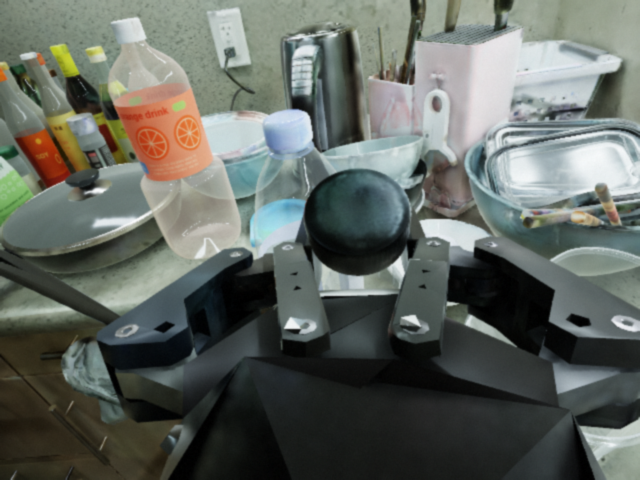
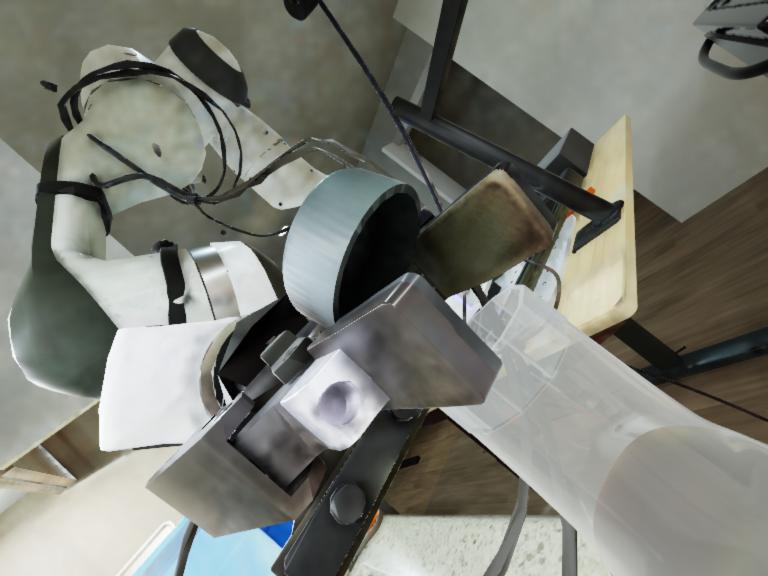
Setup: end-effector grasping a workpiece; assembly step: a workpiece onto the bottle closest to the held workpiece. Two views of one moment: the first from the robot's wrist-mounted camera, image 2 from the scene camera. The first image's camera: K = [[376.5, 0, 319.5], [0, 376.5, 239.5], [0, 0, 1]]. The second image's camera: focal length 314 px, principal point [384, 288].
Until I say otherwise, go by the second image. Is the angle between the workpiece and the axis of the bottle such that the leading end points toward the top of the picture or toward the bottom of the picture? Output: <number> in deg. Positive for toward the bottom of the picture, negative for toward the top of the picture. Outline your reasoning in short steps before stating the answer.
Leading end at [384, 266]
10 mm back along its center line: [352, 252]
If it were straight, that would be at [353, 241]
The difference has a component of 9.4 px toward the bottom of the picture
At about 3.86 px/mm, that's 9.4 / 3.86 = 2.4 mm
Its tail end leans asin(2.4 / 10) = 14° that way, so its leading end points toward the top of the picture
Final answer: -14
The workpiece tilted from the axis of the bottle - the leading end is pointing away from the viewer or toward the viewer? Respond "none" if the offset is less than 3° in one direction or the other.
Toward
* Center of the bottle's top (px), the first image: [363, 281]
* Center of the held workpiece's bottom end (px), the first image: [358, 230]
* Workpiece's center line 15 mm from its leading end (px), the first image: [356, 209]
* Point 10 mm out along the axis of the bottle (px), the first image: [362, 264]
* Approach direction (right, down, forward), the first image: [0.13, 0.80, 0.59]
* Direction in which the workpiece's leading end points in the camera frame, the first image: [0.13, 0.52, 0.85]
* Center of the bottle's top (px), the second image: [471, 339]
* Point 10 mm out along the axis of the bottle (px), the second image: [439, 314]
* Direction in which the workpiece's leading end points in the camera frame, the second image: [0.85, 0.39, -0.36]
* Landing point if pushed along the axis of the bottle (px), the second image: [473, 337]
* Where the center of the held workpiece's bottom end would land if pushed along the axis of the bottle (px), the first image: [362, 281]
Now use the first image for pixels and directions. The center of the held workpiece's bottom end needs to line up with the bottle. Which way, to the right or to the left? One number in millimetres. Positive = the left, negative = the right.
-0.7
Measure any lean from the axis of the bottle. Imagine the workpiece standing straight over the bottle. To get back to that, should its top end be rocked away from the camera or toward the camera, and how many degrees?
Away from the camera, 22 degrees.
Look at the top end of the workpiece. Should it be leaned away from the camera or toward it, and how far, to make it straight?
Away from the camera, 22 degrees
